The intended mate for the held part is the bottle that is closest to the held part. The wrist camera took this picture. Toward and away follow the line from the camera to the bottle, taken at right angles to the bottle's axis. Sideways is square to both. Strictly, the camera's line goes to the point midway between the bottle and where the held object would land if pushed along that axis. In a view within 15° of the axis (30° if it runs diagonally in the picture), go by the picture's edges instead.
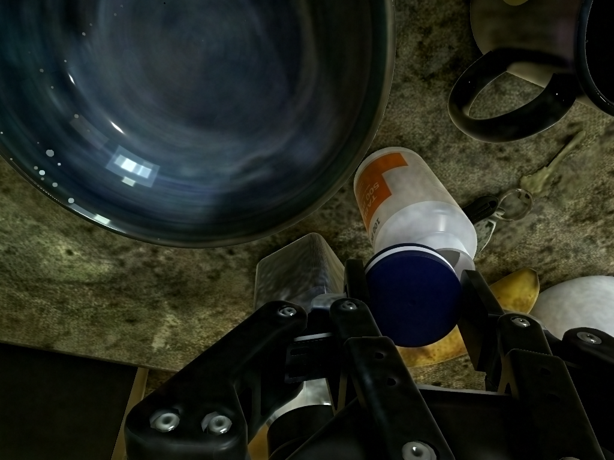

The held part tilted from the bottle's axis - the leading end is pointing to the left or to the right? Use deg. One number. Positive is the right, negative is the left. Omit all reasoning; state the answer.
0.2
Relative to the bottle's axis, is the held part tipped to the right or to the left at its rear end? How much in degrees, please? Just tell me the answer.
left, 0.2 deg
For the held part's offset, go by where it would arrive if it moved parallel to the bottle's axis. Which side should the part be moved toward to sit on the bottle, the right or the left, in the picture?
right
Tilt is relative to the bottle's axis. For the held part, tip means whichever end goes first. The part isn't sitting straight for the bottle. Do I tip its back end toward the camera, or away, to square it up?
Away
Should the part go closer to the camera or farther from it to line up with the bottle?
Farther
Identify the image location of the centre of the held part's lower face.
[407, 288]
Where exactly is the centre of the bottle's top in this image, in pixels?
[440, 276]
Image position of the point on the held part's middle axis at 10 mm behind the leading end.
[410, 299]
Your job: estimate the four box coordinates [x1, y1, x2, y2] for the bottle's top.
[405, 247, 475, 303]
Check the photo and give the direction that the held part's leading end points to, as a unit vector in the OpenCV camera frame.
[0.10, -0.27, 0.96]
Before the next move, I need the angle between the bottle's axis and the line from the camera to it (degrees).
42.7 deg
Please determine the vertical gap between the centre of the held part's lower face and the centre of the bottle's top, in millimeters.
15.7 mm
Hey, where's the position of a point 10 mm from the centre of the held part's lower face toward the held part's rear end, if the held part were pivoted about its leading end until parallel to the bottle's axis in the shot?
[413, 305]
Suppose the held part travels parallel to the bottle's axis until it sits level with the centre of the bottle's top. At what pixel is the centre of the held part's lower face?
[398, 266]
